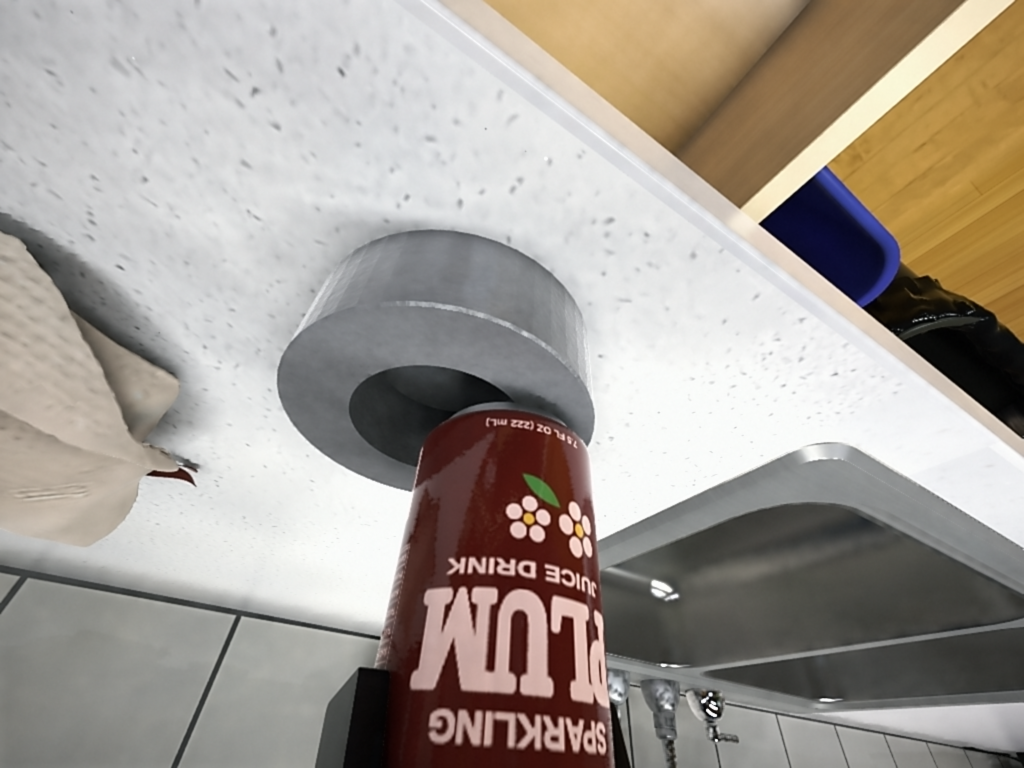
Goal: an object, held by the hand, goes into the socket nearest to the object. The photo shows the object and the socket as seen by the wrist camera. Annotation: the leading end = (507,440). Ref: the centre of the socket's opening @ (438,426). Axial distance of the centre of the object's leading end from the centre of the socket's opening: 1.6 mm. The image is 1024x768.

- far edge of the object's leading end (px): (498,472)
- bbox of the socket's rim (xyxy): [349, 365, 526, 472]
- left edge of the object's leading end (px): (440,432)
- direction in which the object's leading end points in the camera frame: [0.05, -0.76, 0.64]
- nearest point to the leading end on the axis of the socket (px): (437,430)
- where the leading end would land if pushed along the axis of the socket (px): (507,437)

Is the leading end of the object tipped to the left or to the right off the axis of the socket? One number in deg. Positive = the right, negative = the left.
-1

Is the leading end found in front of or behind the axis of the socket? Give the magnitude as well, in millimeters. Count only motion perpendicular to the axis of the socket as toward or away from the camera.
0.8 mm behind

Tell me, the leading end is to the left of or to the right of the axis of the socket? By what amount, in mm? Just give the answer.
24.6 mm right

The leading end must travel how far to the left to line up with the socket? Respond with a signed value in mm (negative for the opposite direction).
24.6

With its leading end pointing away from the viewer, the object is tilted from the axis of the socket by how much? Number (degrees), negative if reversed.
-2

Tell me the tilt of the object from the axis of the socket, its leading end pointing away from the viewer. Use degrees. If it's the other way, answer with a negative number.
-2
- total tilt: 2°
